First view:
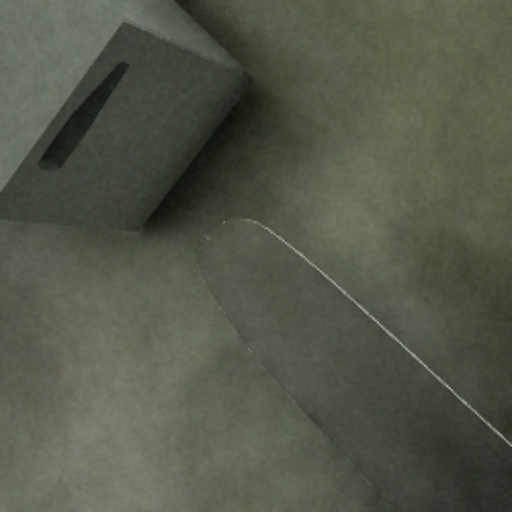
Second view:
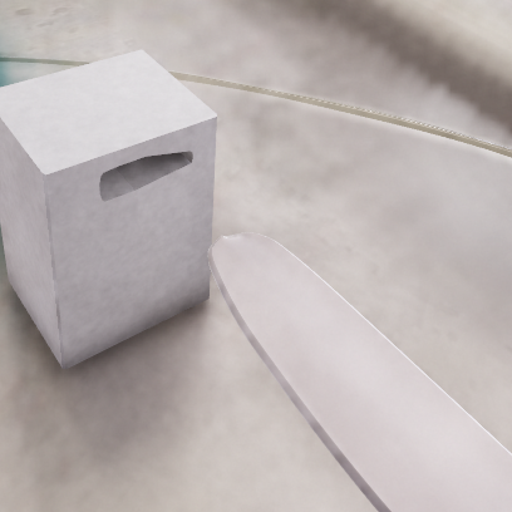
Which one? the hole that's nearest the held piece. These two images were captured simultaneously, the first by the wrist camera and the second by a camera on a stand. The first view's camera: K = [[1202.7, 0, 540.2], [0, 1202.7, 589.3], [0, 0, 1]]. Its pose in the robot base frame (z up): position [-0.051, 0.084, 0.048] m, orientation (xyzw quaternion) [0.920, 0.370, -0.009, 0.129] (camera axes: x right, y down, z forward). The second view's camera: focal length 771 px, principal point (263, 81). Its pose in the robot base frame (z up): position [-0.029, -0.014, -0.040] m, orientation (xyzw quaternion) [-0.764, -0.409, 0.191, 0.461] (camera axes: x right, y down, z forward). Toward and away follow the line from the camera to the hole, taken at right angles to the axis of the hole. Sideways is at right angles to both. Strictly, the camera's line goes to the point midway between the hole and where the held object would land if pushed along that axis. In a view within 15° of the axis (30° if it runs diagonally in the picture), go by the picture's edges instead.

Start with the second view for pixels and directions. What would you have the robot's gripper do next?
It's lined up and straight, so guide it straight in.
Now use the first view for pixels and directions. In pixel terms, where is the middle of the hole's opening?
(84, 116)
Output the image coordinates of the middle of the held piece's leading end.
(206, 233)
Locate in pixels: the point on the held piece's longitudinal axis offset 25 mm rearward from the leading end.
(335, 352)
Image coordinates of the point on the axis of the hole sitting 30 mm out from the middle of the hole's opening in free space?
(239, 263)
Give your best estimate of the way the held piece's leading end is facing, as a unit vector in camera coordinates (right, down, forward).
[-0.74, -0.67, -0.06]
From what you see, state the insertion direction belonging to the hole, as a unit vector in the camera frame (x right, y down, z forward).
[-0.73, -0.68, -0.08]
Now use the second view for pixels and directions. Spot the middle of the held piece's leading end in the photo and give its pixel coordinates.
(222, 236)
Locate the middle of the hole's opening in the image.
(148, 170)
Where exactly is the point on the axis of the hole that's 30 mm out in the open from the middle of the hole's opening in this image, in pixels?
(239, 268)
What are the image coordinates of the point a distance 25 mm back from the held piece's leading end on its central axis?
(321, 335)
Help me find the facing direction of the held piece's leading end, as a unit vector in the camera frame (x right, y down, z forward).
[-0.61, -0.43, 0.67]
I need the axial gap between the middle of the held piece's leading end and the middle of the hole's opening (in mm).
24.4
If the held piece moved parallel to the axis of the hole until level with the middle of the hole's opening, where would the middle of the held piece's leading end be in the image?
(149, 160)
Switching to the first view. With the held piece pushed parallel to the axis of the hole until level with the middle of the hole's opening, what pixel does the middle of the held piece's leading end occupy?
(77, 112)
